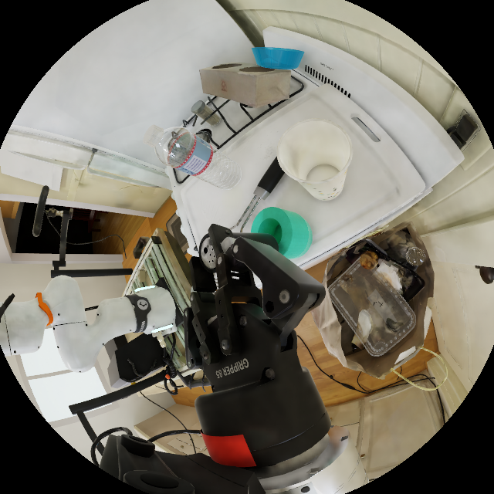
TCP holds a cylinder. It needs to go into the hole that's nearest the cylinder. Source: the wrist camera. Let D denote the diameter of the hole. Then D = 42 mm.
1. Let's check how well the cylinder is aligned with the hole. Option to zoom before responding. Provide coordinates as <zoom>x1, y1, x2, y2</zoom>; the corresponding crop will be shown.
<zoom>180, 180, 320, 320</zoom>
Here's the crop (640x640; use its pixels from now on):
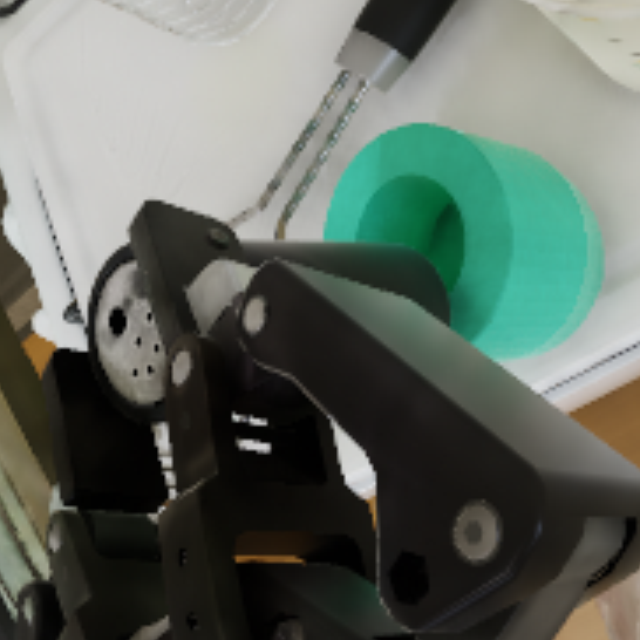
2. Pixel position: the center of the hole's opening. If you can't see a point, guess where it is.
[407, 245]
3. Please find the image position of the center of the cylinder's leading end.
[391, 313]
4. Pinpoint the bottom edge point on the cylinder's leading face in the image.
[390, 383]
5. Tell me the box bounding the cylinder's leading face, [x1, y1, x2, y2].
[335, 243, 453, 384]
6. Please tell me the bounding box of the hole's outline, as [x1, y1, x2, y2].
[355, 174, 465, 317]
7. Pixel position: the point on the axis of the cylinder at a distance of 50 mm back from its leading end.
[275, 322]
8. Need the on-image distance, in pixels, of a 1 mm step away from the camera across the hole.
2.6
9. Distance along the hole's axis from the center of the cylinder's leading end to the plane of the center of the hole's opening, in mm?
6.1 mm
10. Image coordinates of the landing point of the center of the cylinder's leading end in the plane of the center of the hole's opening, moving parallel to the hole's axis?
[405, 313]
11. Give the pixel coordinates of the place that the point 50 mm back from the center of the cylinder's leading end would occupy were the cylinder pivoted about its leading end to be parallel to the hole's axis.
[256, 315]
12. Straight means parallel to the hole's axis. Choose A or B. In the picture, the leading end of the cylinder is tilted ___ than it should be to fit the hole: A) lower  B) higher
B
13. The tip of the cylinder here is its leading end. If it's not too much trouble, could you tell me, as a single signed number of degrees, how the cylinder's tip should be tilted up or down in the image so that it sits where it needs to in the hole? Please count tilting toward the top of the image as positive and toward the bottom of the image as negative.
-2°
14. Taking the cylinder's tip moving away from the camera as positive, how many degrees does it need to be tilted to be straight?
-8°
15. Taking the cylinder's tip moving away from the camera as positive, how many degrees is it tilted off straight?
8°
